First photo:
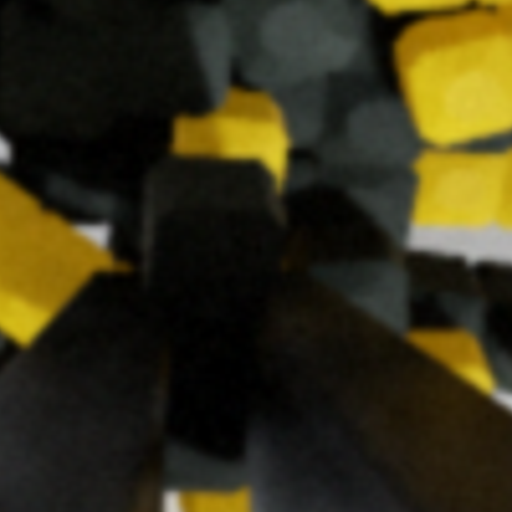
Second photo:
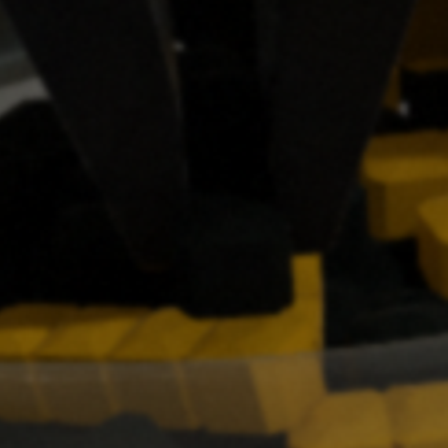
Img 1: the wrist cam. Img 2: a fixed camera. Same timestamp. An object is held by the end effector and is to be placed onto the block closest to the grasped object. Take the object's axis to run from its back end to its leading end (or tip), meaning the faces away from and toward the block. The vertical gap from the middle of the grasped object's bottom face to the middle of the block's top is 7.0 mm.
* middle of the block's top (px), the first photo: [226, 215]
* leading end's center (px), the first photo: [198, 299]
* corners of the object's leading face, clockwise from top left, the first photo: [149, 153], [278, 158], [243, 432], [126, 428]
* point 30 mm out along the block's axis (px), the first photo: [283, 480]
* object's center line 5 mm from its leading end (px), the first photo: [204, 344]
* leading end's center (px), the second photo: [233, 226]
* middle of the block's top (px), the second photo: [269, 285]
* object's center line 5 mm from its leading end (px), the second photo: [228, 170]
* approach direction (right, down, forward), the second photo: [0.07, 0.87, 0.49]
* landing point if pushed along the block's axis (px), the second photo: [238, 306]
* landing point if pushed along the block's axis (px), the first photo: [190, 248]
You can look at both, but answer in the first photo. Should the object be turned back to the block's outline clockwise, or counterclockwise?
clockwise
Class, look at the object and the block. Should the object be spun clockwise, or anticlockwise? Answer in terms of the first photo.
clockwise
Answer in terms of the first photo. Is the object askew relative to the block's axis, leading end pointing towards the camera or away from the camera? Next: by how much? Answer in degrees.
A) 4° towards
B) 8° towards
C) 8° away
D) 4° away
A
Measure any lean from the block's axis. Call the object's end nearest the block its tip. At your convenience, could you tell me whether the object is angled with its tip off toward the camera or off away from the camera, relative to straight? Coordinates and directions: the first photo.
Toward
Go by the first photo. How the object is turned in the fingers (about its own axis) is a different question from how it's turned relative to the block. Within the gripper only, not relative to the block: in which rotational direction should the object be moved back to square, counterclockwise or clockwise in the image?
Counterclockwise
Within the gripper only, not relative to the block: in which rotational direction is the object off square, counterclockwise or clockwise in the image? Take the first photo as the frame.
Clockwise
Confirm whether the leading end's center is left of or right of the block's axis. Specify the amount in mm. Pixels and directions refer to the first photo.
3.0 mm left
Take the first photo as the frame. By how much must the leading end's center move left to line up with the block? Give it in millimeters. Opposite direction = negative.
-3.0
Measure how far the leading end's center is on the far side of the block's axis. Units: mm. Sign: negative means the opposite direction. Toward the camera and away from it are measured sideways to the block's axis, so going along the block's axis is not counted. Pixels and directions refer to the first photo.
2.1
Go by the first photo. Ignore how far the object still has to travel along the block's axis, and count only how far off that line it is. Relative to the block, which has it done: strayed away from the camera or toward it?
away
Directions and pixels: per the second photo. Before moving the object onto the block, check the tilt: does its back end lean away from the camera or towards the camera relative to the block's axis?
towards
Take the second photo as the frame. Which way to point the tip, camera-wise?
Toward the camera.
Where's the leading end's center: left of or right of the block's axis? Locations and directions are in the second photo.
left
